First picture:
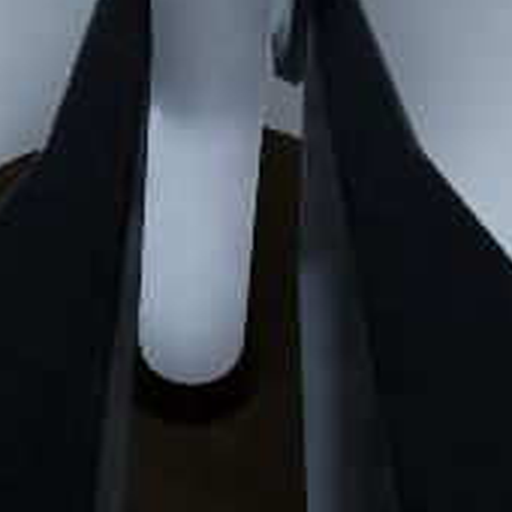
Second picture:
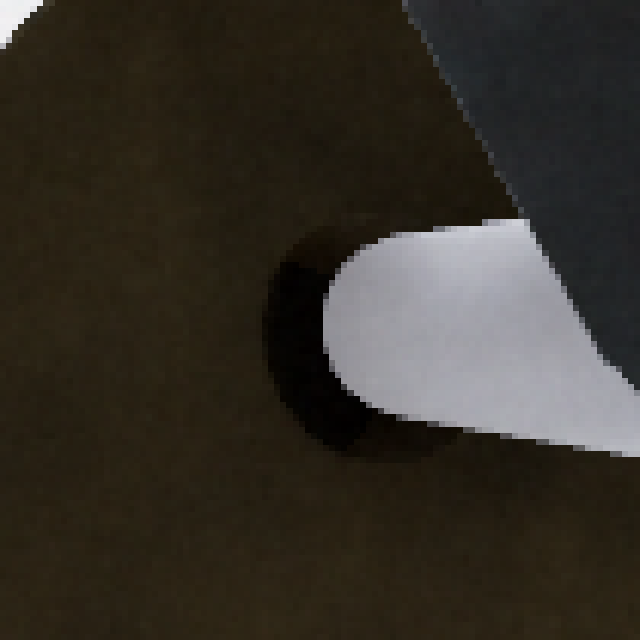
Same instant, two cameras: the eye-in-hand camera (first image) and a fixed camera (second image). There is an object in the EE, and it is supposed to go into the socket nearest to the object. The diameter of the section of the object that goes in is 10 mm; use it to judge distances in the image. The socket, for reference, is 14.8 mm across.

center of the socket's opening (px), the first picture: (189, 355)
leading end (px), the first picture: (191, 341)
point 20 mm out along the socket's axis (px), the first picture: (193, 253)
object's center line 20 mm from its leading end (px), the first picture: (199, 213)
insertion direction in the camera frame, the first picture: [-0.01, 0.57, 0.82]
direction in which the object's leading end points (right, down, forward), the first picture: [-0.03, 0.67, 0.74]
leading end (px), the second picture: (402, 324)
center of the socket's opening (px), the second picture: (383, 334)
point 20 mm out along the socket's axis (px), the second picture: (556, 279)
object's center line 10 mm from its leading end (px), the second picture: (486, 326)
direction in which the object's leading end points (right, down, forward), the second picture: [-0.32, 0.14, 0.94]
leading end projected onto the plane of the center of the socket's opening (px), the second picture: (381, 331)
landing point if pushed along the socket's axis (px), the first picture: (190, 356)
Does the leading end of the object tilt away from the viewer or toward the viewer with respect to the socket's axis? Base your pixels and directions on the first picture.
toward
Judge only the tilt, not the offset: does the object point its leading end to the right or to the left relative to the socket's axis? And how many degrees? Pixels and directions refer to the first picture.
1 degree left
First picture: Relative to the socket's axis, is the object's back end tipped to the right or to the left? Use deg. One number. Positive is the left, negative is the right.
-1
